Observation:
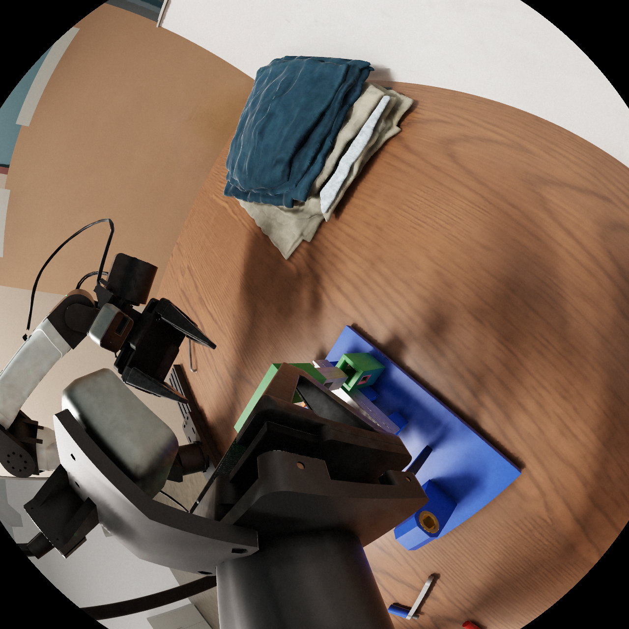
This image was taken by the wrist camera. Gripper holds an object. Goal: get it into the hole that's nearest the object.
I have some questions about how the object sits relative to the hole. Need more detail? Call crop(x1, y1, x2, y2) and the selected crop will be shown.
crop(290, 330, 390, 430)
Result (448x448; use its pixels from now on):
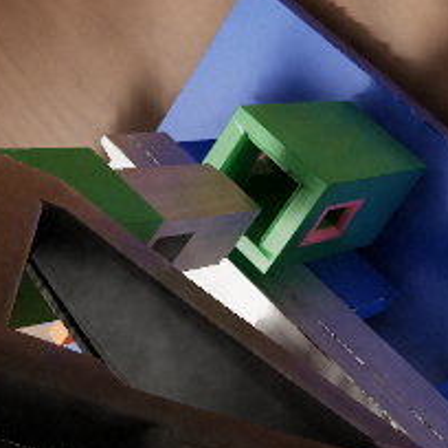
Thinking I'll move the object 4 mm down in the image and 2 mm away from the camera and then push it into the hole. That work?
Not yet. That move goes the wrong way. Swing the object's tail end 5.5° away from the camera, pivoting on its leading end. Shift the object 4 mm up in the image and 2 mm away from the camera. Then push it straight in.
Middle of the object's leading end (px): (227, 212)
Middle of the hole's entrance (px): (252, 189)
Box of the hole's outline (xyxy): [205, 133, 301, 245]
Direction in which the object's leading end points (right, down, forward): [0.55, 0.14, 0.82]
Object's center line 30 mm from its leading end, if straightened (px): (133, 227)
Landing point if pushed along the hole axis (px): (261, 205)
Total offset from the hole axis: 4 mm
